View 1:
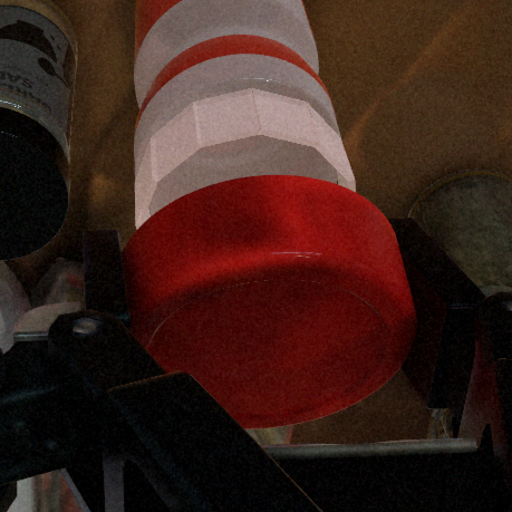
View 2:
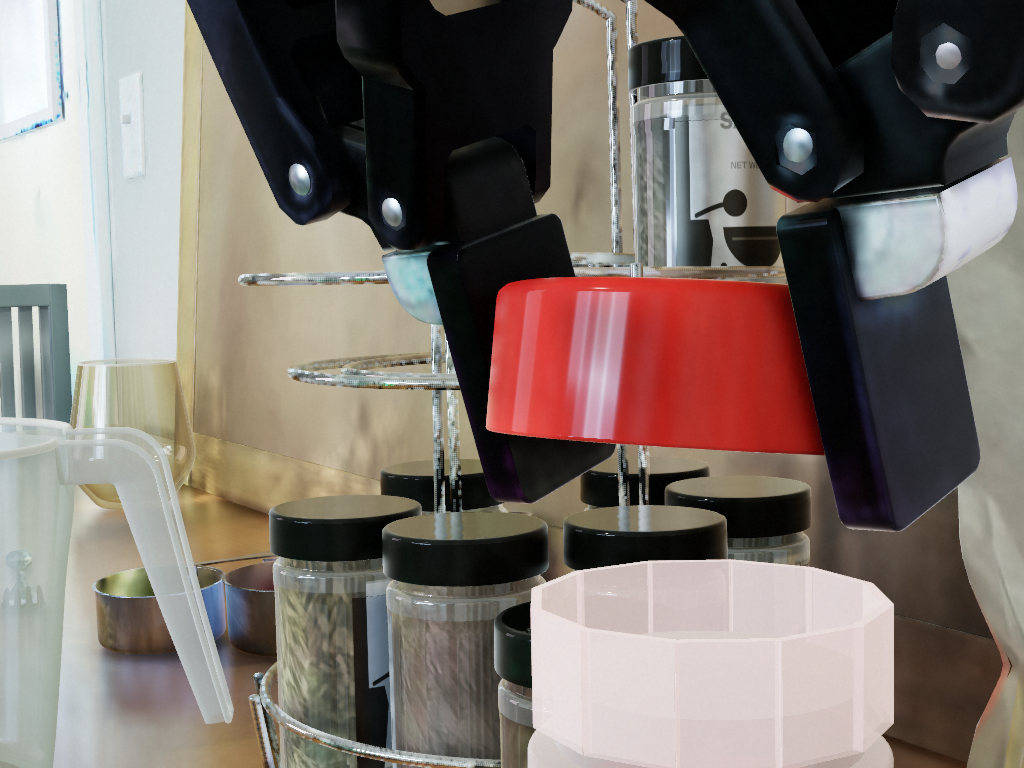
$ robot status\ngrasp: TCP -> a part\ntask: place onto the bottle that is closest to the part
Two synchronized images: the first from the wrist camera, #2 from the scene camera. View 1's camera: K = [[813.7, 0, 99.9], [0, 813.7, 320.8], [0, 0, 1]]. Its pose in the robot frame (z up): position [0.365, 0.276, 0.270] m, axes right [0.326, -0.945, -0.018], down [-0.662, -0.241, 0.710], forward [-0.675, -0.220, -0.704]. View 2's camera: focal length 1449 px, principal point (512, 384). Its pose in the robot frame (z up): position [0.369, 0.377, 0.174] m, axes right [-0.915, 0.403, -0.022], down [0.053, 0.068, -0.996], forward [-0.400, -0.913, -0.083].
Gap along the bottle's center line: 21.2 mm
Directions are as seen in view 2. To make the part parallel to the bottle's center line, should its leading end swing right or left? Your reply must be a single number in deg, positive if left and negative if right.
-4
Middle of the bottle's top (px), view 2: (706, 596)
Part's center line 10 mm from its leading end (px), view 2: (699, 365)
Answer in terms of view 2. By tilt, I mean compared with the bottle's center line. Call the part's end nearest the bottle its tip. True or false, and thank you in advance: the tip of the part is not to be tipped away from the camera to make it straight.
False
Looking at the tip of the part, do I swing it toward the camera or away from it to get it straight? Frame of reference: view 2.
Away
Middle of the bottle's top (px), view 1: (246, 225)
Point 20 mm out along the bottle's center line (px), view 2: (705, 447)
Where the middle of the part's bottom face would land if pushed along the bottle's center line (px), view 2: (696, 602)
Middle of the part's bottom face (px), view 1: (253, 277)
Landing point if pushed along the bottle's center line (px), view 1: (242, 211)
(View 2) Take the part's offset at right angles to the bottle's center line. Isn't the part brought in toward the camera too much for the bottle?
Yes
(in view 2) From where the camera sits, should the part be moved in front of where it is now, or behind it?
behind
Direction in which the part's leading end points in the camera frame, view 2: [-0.06, 1.00, 0.00]
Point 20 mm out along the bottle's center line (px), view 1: (257, 287)
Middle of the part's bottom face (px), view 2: (694, 442)
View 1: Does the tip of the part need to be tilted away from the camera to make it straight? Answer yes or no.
yes
